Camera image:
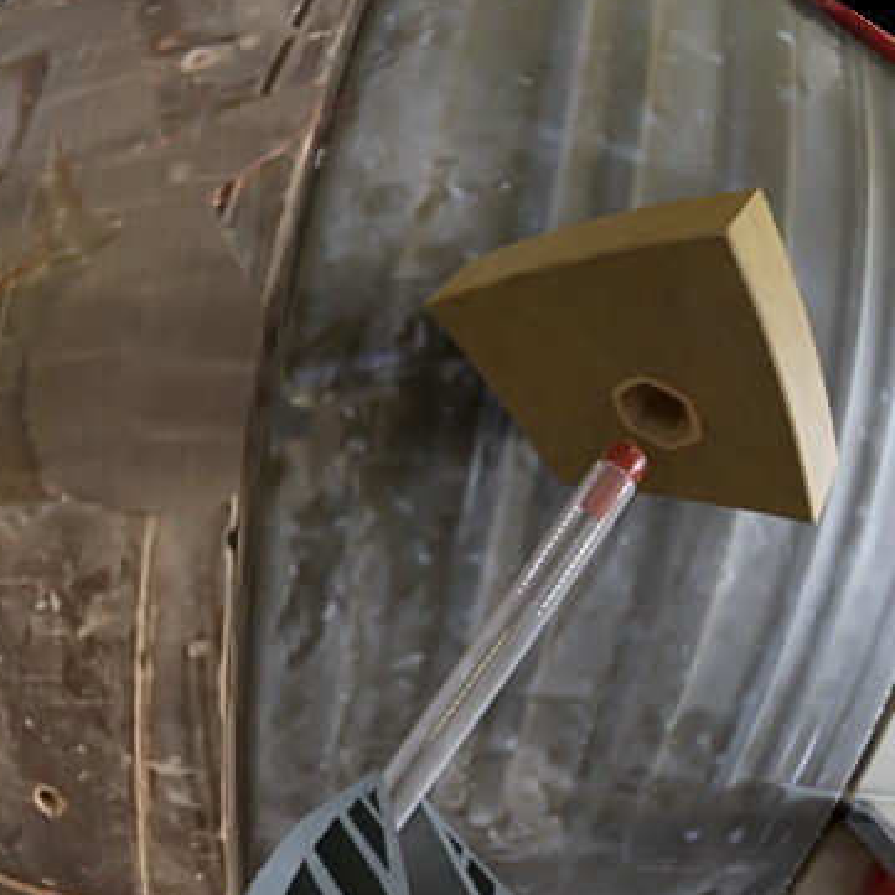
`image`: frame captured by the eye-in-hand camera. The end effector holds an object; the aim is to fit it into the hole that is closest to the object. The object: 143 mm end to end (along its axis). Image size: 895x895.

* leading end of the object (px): (632, 449)
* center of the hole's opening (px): (655, 414)
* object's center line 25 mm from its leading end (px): (551, 569)
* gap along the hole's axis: 0.0077 m
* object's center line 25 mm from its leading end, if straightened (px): (558, 561)
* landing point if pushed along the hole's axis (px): (651, 420)
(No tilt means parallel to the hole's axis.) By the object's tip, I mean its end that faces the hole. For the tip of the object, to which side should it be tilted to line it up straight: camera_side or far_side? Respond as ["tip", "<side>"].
["tip", "far_side"]
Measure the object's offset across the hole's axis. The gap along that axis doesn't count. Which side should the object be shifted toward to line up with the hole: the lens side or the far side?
the lens side
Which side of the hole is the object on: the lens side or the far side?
the far side
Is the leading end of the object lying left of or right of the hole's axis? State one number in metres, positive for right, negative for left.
-0.0001
